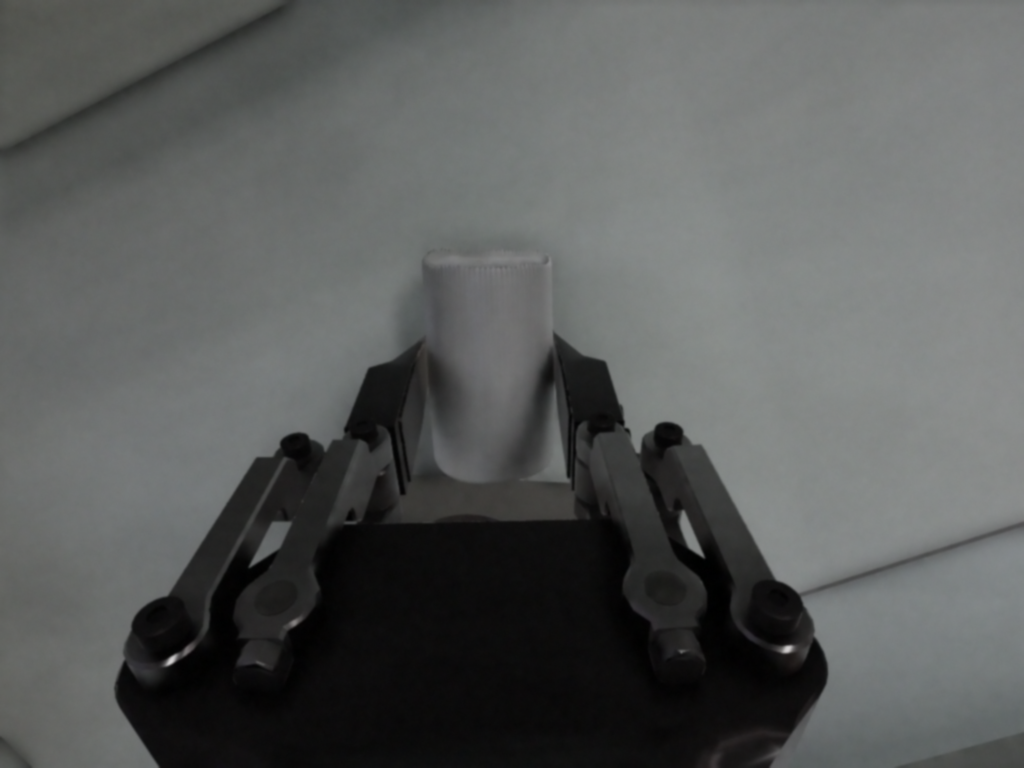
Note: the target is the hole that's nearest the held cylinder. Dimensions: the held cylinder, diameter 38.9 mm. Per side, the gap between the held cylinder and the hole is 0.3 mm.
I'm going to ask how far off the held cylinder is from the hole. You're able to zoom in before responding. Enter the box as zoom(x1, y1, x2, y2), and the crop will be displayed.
zoom(180, 200, 700, 720)
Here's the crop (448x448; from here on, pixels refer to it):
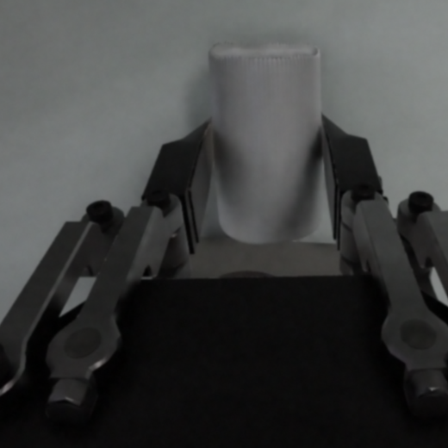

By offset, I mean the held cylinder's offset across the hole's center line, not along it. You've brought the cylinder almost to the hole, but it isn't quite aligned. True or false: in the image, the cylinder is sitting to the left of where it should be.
False

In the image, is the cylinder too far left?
No

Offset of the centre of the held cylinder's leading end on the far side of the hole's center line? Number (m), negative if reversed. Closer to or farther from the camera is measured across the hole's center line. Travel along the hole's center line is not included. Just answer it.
+0.0065

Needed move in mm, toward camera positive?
6.5 mm

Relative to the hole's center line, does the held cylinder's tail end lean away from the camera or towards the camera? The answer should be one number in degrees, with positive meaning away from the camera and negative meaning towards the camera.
+1.3

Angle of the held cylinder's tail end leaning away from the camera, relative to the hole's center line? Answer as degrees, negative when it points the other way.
+1.3

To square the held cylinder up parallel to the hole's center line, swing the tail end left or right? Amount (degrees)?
right, 6.0°
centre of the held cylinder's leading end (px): (270, 221)
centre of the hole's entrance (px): (249, 300)
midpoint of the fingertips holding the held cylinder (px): (268, 119)
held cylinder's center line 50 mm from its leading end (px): (265, 87)
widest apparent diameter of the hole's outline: 102 px
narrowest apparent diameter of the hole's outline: 67 px
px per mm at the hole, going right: 2.6
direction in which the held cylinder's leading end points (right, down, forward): [0.03, 0.94, 0.34]
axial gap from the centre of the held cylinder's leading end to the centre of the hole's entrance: 0.0308 m
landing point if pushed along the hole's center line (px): (265, 291)
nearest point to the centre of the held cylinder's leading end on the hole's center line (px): (253, 229)
